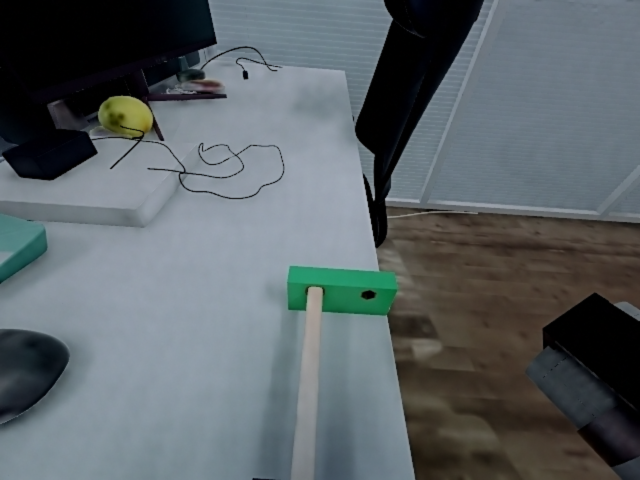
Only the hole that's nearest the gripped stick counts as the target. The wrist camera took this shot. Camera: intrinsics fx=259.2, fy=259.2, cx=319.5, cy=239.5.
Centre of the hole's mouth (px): (315, 291)
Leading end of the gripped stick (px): (315, 290)
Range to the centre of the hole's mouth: 24.1 cm
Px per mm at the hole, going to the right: 1.1
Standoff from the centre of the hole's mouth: 0.8 mm
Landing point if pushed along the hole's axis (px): (315, 290)
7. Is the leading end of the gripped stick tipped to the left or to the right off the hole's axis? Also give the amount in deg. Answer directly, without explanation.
0.8 degrees right
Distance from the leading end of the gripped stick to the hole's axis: 2.5 mm
